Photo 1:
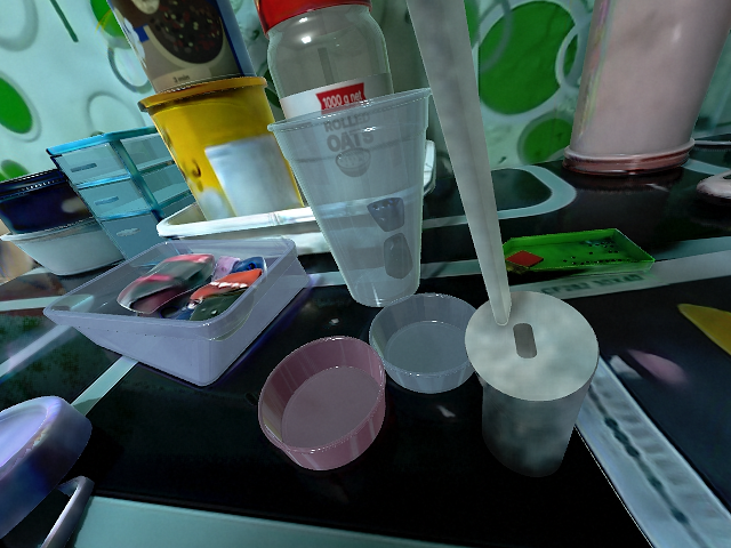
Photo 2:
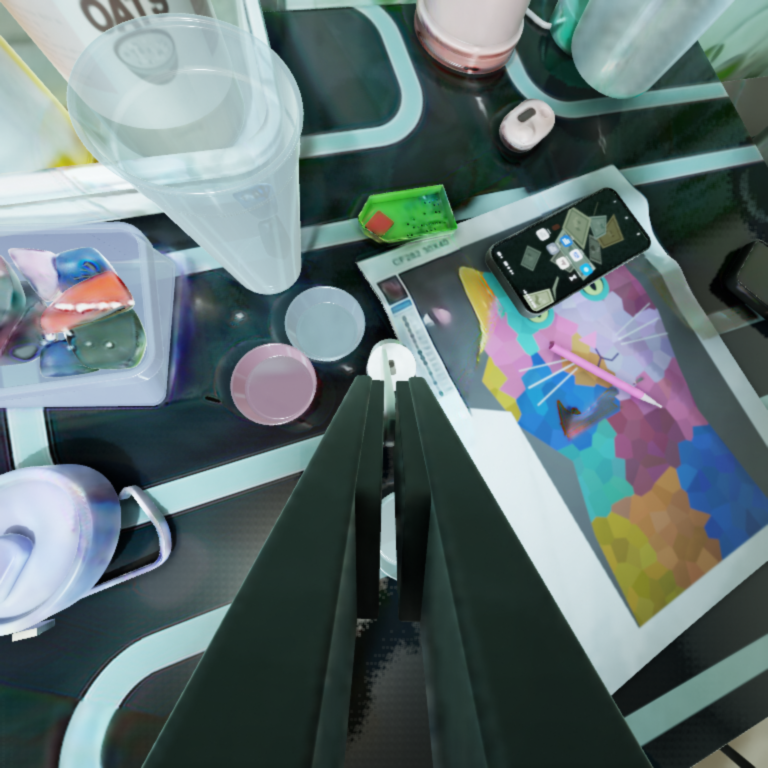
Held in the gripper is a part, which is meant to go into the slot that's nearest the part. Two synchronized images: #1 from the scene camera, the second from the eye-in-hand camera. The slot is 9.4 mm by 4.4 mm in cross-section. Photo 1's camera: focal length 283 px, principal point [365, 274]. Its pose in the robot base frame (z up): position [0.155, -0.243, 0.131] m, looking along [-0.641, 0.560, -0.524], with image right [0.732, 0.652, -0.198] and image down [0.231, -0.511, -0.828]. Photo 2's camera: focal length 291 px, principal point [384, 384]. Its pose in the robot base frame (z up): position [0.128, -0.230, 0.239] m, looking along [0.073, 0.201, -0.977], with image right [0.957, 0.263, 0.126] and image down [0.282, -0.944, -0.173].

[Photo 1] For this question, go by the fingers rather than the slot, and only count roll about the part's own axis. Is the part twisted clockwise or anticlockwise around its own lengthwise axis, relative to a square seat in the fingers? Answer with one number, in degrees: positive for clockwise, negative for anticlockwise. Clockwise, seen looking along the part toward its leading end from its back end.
+7

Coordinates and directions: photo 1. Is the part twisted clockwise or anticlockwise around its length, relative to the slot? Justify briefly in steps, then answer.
Across its leading end, its midline runs from [497, 311] to [509, 313]
Matched to the slot, that would run from [497, 312] to [509, 311]
So it's rolled about 17° clockwise
=> clockwise

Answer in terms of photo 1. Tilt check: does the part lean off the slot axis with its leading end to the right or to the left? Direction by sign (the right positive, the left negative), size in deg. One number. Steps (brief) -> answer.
Leading end at [503, 312]
50 mm back along its center line: [473, 169]
If it were straight, that would be at [471, 159]
The difference has a component of 0.0 px to the right
At about 7.34 px/mm, that's 0.0 / 7.34 = 0.0 mm
Its back end leans asin(0.0 / 50) = 0° that way
=> 0

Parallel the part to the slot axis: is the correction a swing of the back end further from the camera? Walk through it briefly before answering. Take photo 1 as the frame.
Leading end at [503, 312]
50 mm back along its center line: [473, 169]
If it were straight, that would be at [471, 159]
The difference has a component of 9.7 px nearer to the camera
At about 4.03 px/mm, that's 9.7 / 4.03 = 2.4 mm
Its back end leans asin(2.4 / 50) = 3° that way, so its leading end points further from the camera
=> yes

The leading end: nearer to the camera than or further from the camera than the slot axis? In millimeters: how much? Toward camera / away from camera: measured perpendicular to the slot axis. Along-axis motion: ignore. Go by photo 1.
8.2 mm further

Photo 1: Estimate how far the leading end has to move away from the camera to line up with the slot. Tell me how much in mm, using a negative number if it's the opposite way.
-8.2
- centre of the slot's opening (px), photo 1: [524, 340]
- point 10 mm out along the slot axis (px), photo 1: [522, 323]
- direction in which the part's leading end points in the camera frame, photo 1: [0.45, 0.52, 0.73]
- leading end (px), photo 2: [383, 355]
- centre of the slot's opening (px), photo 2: [391, 367]
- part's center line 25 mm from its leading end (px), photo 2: [384, 363]
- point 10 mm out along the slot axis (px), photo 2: [392, 370]
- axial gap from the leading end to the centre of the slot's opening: 0.4 mm
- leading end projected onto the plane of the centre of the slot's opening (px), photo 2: [383, 355]
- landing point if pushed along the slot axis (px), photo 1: [503, 312]
